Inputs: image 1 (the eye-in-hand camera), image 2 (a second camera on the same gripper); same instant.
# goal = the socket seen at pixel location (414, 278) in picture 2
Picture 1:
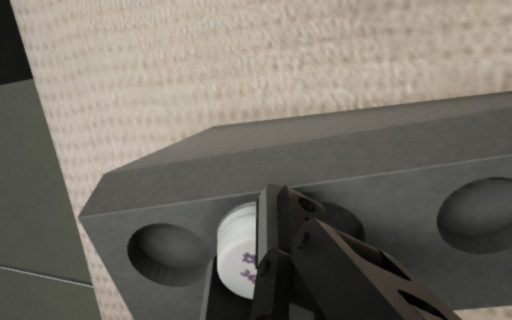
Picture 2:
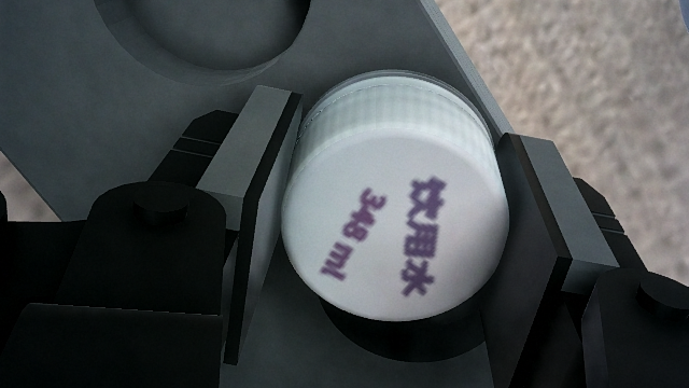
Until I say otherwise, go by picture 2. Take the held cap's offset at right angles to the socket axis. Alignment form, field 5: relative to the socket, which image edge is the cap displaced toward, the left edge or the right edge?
Left edge
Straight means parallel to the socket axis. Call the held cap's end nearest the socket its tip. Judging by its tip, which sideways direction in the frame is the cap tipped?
Left
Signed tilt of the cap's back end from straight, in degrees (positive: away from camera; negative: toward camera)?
+5°
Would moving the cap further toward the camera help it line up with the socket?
No
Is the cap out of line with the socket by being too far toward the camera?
Yes
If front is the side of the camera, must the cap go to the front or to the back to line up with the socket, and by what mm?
To the back, 21.4 mm.
